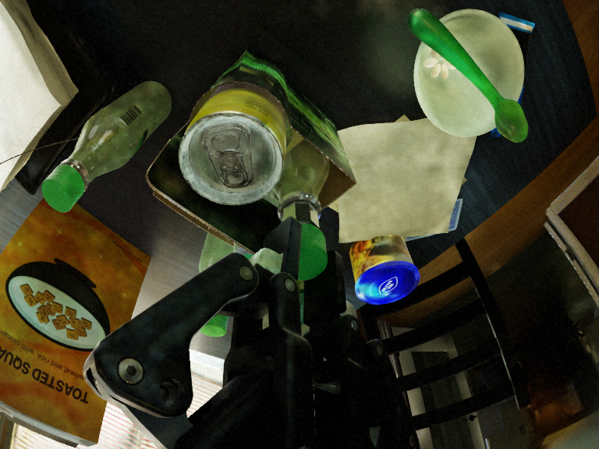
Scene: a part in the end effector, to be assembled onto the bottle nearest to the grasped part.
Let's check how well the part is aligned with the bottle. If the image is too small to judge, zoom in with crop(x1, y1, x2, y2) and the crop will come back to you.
crop(240, 180, 340, 280)
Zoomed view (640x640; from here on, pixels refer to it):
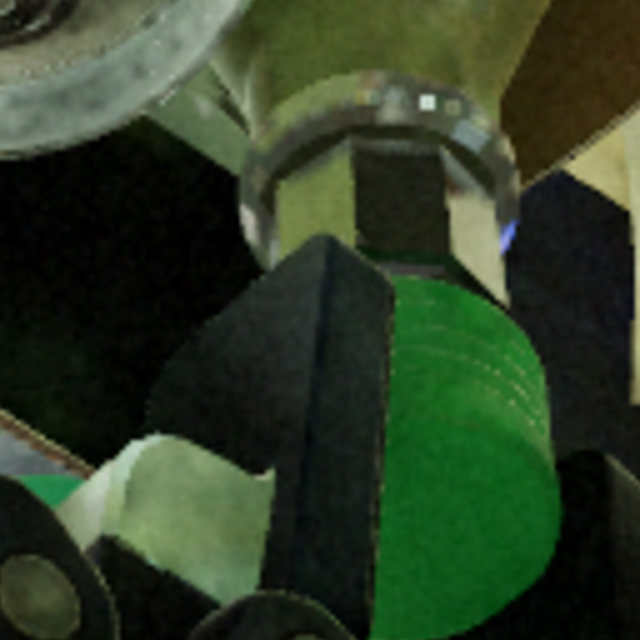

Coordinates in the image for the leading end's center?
[389, 391]

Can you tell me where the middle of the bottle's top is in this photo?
[388, 336]

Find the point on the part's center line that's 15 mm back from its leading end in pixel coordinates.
[397, 509]

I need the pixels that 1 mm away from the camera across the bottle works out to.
8.6

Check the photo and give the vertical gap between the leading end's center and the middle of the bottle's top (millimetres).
3 mm

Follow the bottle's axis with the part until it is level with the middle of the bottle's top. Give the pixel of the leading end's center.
[387, 367]

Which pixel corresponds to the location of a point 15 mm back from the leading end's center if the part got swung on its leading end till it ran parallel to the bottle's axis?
[397, 527]

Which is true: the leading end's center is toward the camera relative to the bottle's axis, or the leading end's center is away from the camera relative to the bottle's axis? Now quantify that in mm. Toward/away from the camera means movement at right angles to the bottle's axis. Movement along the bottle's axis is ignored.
Away, 4 mm

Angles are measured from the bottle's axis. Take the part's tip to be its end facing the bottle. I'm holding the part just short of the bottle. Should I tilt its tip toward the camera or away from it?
Toward the camera.
